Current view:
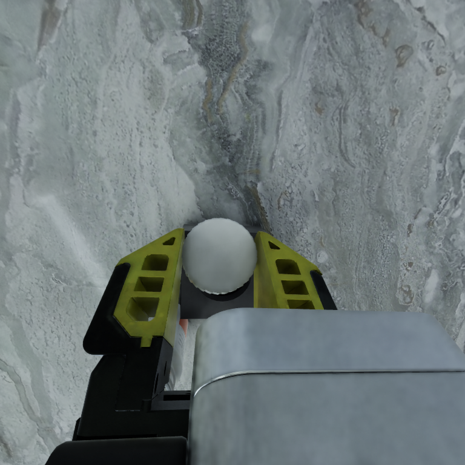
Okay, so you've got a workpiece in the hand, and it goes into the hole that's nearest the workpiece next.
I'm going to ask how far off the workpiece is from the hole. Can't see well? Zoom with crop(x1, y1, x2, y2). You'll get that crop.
crop(100, 150, 310, 360)
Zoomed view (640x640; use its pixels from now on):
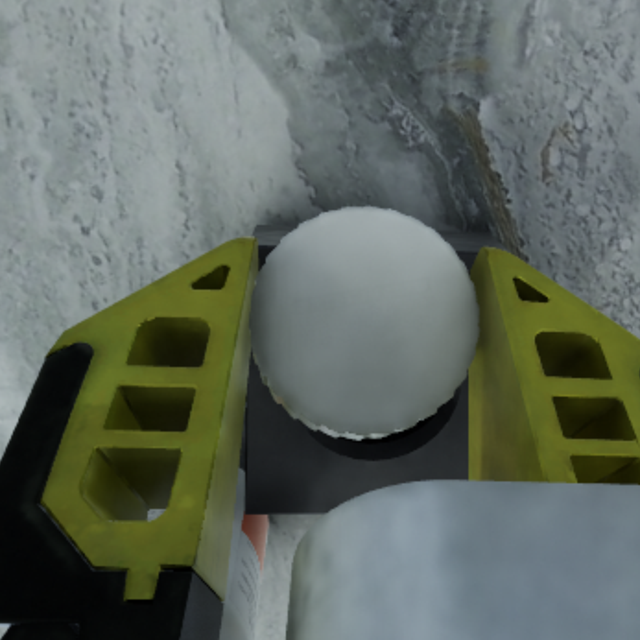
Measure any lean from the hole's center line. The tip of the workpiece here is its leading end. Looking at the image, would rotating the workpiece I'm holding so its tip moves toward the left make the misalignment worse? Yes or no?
Yes
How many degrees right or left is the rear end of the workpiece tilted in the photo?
6° right.
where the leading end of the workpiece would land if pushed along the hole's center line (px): (353, 286)
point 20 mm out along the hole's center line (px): (382, 415)
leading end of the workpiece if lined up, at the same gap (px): (387, 442)
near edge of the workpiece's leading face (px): (337, 228)
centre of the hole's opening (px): (376, 380)
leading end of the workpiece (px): (359, 329)
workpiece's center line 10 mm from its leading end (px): (364, 320)
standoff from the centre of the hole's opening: 33 mm
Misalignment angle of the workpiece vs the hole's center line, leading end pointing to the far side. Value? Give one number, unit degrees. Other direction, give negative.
27
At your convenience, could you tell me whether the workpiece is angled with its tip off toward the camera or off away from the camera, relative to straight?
Away
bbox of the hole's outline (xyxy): [288, 296, 461, 460]
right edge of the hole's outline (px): (461, 366)
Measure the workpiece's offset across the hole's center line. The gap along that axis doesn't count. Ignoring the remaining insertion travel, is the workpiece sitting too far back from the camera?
No.
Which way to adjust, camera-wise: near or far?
Far.
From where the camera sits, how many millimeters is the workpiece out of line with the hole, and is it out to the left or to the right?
2 mm, to the left
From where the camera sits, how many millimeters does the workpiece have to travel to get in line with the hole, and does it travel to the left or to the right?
2 mm, to the right
